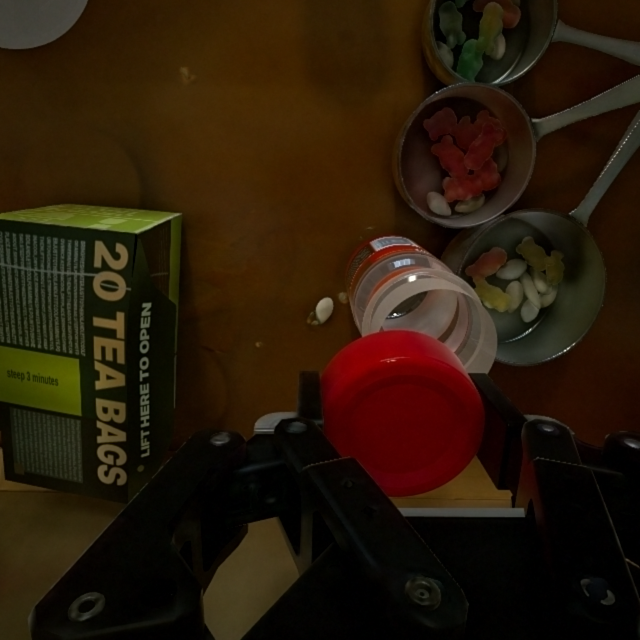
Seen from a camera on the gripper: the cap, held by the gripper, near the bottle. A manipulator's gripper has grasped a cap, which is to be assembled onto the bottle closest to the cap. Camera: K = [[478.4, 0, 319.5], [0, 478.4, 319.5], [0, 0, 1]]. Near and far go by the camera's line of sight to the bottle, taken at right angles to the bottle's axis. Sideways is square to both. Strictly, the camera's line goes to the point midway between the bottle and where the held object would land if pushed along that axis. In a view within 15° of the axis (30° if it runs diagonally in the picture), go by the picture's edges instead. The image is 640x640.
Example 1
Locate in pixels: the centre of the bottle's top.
(425, 332)
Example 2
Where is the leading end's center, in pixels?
(392, 399)
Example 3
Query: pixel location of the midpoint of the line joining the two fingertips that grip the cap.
(389, 394)
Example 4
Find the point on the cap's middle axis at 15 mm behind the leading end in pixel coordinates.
(399, 424)
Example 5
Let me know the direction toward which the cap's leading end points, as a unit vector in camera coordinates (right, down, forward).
[-0.01, -0.37, 0.93]
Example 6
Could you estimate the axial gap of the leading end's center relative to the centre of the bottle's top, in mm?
35.5
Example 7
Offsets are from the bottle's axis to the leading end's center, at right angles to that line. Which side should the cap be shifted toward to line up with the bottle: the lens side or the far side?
the lens side
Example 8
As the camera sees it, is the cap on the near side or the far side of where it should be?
the far side
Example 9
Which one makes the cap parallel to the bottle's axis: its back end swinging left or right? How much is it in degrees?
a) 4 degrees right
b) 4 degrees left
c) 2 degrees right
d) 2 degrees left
c
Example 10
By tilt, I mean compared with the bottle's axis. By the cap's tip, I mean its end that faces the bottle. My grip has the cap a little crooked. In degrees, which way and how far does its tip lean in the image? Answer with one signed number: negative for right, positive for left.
-2°
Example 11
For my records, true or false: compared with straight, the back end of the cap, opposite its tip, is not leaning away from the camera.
False
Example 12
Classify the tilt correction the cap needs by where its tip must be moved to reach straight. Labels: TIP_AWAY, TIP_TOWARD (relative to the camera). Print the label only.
TIP_AWAY
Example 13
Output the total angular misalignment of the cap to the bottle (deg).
5
